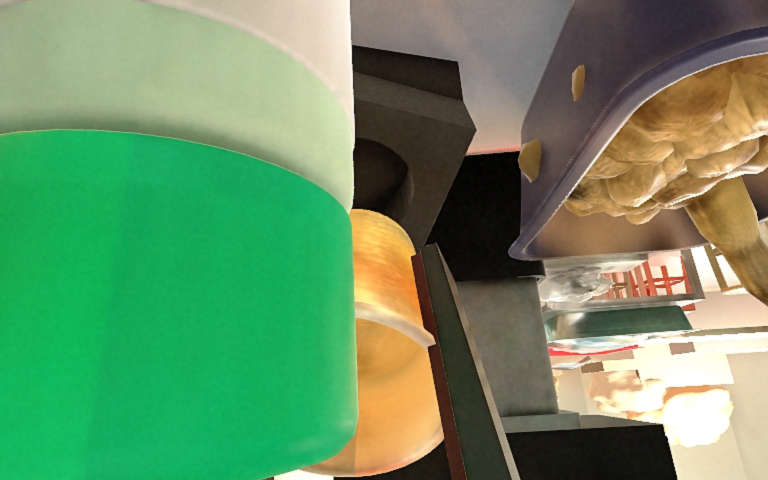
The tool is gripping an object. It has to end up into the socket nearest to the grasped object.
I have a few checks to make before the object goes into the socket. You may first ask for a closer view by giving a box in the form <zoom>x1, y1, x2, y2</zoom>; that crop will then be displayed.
<zoom>160, 50, 480, 370</zoom>
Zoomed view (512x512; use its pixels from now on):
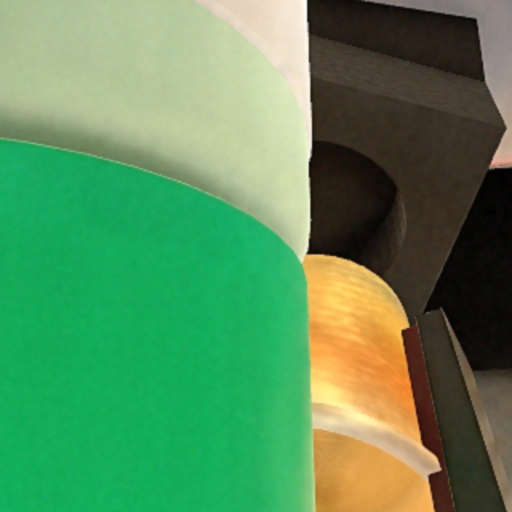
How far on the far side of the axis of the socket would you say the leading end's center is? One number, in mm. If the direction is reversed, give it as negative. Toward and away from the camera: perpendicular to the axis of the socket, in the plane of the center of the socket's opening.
4.8
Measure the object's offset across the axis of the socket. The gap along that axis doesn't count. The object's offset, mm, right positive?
1.8 mm
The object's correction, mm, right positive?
-1.8 mm
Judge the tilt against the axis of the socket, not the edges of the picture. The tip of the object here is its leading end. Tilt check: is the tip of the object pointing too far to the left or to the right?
right
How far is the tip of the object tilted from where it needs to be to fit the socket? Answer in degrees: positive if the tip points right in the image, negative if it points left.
+4°
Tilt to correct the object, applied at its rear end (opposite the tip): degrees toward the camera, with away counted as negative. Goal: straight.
-12°
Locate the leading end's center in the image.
(316, 335)
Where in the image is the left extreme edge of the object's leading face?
(225, 332)
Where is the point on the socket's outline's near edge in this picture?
(309, 139)
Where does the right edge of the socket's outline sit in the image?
(405, 228)
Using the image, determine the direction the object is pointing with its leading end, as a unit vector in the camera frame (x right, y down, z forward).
[0.01, -0.47, 0.88]
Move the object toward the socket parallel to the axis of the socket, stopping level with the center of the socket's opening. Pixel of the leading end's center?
(316, 242)
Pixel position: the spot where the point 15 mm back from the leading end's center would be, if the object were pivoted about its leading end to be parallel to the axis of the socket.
(317, 379)
